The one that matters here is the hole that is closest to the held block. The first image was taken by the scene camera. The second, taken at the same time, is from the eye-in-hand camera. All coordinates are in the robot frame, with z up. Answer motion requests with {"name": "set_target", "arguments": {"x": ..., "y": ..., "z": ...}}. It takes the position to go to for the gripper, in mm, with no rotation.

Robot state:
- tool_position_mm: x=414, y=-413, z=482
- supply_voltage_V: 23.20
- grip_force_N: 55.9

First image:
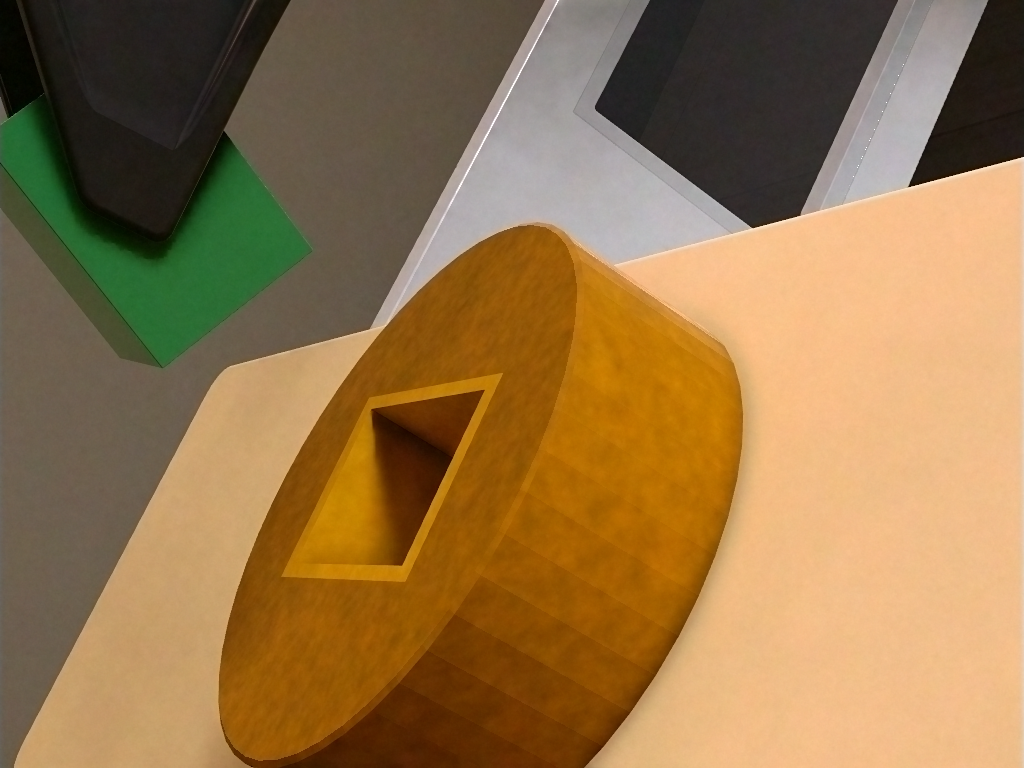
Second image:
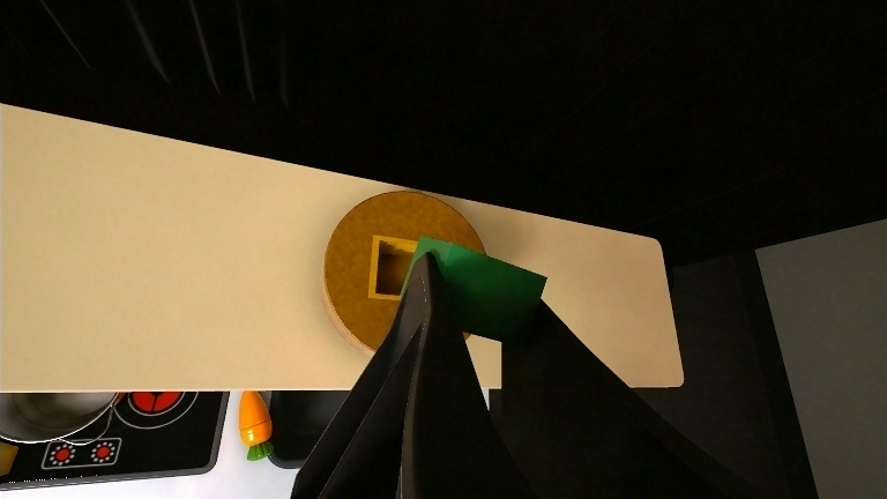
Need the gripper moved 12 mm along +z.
{"name": "set_target", "arguments": {"x": 414, "y": -413, "z": 494}}
